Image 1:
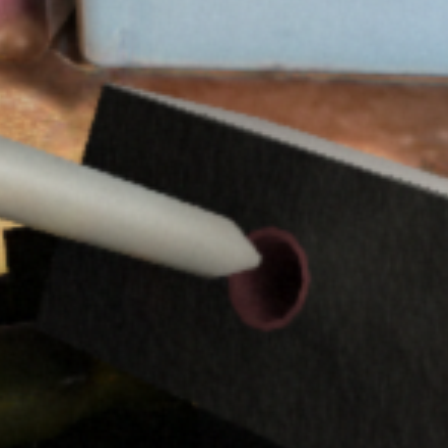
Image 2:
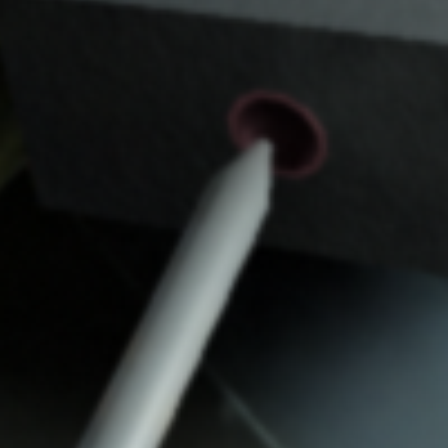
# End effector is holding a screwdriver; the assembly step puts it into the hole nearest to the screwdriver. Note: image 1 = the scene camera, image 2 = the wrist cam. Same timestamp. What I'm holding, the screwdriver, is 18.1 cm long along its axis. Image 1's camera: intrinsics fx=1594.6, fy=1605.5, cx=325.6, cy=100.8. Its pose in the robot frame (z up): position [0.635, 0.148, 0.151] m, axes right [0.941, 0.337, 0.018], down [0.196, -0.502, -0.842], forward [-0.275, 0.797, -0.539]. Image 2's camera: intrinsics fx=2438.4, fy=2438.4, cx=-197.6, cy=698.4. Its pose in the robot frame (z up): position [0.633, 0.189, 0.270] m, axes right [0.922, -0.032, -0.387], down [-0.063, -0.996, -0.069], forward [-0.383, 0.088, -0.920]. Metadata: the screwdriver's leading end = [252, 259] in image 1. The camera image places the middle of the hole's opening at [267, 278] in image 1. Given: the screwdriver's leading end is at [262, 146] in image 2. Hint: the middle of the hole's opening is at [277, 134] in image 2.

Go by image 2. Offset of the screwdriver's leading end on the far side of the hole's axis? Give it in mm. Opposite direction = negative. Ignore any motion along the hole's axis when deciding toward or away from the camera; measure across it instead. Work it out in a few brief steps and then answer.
Image 2: leading end at [262, 146], hole at [277, 134]
Image 1: leading end at [252, 259], hole at [267, 278]
Let g be the gap along the axis, d the offset away from image 2's camera, and s the offset to the right in image 2
s ≈ -0.5 mm
In image 2 it looks 1.5 mm out along the axis: 0.73 g + 0.68 d = 1.5
In image 1 it looks -1.6 mm across the axis (down is positive): 0.7 d + 0.71 s = -1.6
Solving: g = 3.7 mm, d = -1.8 mm
Answer: -1.8
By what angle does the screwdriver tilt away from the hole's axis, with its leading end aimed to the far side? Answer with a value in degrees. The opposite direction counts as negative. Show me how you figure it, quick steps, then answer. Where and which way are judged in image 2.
Leading end at [262, 146]
30 mm back along its center line: [162, 349]
If it were straight, that would be at [109, 379]
The difference has a component of 46.2 px to the near side
At about 7.48 px/mm, that's 46.2 / 7.48 = 6.2 mm
Its tail end leans asin(6.2 / 30) = 12° that way, so its leading end points to the far side
Answer: +12
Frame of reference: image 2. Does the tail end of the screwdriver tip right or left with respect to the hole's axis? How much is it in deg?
4° right
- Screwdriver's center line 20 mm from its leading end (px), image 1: [147, 223]
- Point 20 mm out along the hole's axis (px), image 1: [125, 264]
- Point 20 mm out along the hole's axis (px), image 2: [180, 283]
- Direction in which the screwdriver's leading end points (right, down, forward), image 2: [0.39, -0.68, 0.62]
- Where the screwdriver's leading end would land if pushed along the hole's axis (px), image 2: [279, 120]
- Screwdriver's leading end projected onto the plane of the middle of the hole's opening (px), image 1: [276, 262]
